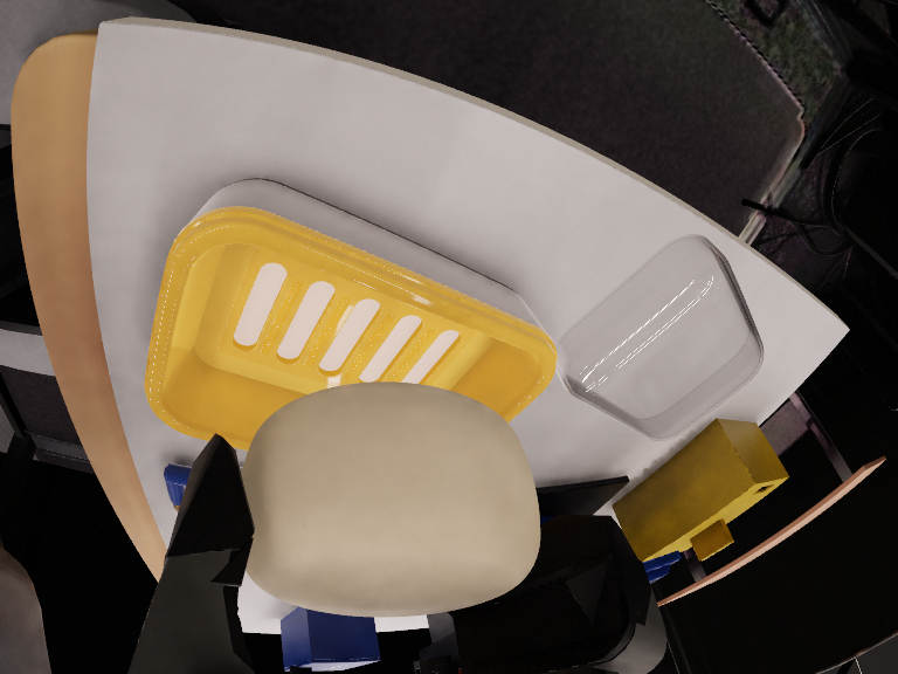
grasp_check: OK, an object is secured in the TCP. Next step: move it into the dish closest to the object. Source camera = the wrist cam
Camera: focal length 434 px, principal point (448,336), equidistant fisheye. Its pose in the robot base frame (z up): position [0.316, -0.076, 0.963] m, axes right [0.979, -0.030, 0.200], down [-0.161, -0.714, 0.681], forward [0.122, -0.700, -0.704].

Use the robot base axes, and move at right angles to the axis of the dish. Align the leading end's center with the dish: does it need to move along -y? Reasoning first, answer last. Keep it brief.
Move right ≈ -8.1 mm, along [0.99, -0.12, 0.00]
Move to the far side ≈ 15.6 mm, along [-0.12, -0.99, 0.00]
y: -8.1 × -0.12 + 15.6 × -0.99 = -14.5 mm
Final answer: yes
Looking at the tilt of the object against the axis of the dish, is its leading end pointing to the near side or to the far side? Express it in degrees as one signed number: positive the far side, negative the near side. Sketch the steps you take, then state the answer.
If it were straight, the object would be seen about 60° from end-on
It's seen about 59° from end-on
Its rear end leans 60 - 59 = 1° to the near side, so its leading end points to the far side
Final answer: 1
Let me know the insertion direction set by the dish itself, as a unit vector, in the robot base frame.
[0.00, 0.00, -1.00]
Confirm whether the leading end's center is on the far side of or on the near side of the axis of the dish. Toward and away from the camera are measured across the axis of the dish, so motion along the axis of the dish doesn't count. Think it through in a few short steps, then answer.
Leading end at (386,463), dish at (350,397)
Gap along the axis ≈ 34.7 mm
Pushed straight in, it lands at (373,362)
Its miss has a component of 33.4 px to the near side
Scale that way ≈ 2.13 px/mm
Offset = 33.4 / 2.13 = 15.7 mm
Final answer: near side
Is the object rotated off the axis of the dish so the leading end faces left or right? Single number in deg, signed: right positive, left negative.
6
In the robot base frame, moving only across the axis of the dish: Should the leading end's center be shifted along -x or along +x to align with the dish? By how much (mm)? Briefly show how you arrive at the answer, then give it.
Move right ≈ -8.1 mm, along [0.99, -0.12, 0.00]
Move to the far side ≈ 15.6 mm, along [-0.12, -0.99, 0.00]
x: -8.1 × 0.99 + 15.6 × -0.12 = -9.9 mm
Final answer: 9.9 mm -x
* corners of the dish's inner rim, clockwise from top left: (199,224), (561,364), (434,481), (154,420)
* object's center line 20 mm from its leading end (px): (388,538)
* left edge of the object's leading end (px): (260,461)
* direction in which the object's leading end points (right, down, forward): [-0.10, -0.67, 0.73]
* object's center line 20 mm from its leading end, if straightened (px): (397,538)
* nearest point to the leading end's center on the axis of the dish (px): (358,494)
